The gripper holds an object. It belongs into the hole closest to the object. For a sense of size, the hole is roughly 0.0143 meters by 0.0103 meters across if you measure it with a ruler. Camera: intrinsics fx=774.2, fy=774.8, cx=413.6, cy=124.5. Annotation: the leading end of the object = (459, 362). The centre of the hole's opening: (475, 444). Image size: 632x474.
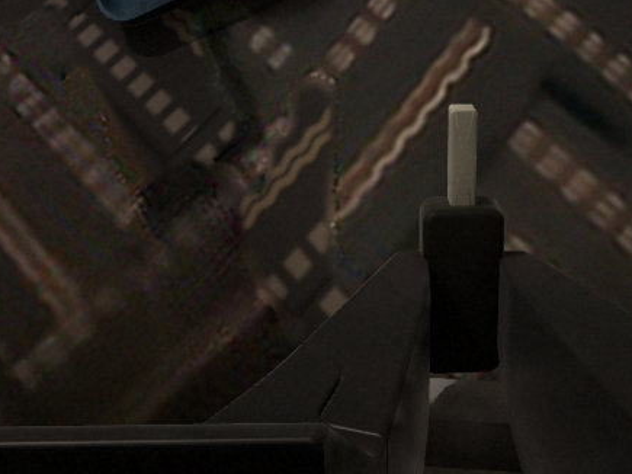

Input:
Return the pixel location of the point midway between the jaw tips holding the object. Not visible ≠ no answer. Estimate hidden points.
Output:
(452, 287)

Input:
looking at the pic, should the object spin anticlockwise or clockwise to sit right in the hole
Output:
clockwise

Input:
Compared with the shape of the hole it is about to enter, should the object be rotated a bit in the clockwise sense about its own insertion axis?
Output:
Yes

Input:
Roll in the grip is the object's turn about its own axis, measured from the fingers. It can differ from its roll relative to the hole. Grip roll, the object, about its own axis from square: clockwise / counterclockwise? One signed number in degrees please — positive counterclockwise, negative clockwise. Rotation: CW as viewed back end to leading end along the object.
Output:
2

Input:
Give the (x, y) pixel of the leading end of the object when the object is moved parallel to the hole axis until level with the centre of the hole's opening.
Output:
(458, 401)

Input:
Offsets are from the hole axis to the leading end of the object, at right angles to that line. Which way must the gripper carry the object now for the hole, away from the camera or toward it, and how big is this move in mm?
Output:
Toward the camera, 9.7 mm.

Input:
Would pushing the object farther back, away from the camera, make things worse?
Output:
Yes

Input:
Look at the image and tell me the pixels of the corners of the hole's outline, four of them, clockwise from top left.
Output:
(423, 418), (527, 424), (532, 473), (417, 466)

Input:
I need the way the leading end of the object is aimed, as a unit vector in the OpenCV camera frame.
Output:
[0.00, 0.97, 0.23]

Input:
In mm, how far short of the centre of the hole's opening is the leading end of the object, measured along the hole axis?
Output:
6.2 mm

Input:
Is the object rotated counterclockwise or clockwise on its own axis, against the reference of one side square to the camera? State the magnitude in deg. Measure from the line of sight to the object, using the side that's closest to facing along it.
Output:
7 deg counterclockwise

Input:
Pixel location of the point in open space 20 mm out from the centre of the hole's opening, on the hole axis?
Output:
(479, 302)

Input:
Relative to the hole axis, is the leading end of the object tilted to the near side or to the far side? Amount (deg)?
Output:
1 deg to the far side
